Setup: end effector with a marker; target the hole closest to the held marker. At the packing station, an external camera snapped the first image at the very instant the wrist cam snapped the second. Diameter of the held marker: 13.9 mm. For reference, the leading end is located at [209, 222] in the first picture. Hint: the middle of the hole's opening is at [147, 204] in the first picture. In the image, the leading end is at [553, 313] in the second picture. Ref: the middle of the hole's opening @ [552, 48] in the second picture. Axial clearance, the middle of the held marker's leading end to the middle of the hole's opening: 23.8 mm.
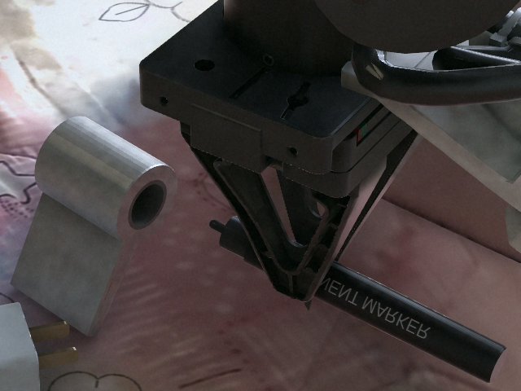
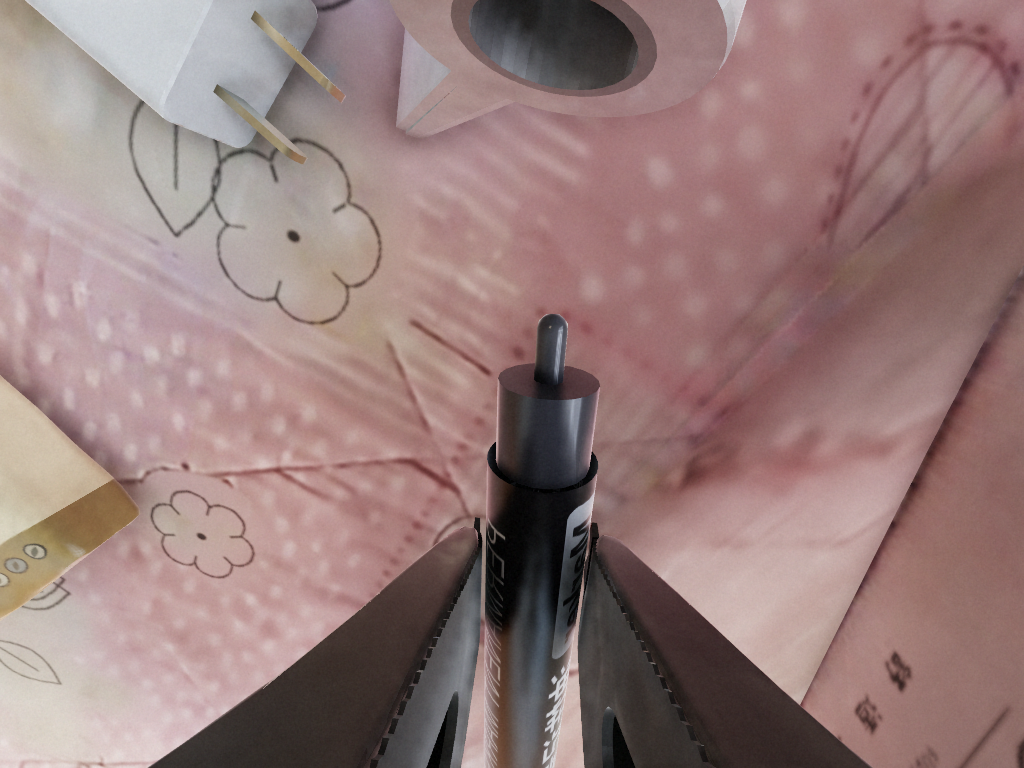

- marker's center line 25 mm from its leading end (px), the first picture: [272, 253]
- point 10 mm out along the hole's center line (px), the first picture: [168, 217]
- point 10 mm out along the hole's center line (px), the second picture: [530, 165]
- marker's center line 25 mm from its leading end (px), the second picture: [539, 501]
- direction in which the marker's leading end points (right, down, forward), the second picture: [0.04, -0.93, -0.37]
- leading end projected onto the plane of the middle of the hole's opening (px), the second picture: [617, 46]
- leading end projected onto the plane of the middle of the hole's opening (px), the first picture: [158, 191]
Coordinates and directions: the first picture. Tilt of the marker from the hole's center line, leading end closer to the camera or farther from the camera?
closer
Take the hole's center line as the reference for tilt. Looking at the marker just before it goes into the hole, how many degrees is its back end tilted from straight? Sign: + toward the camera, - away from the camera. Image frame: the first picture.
-9.1°
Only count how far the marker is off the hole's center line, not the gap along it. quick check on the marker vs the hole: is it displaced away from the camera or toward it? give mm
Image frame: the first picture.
away from the camera, 1.8 mm
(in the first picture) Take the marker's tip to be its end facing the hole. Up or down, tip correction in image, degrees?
Up 4.3°
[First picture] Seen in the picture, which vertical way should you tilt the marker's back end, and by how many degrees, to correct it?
Down, 4.3°
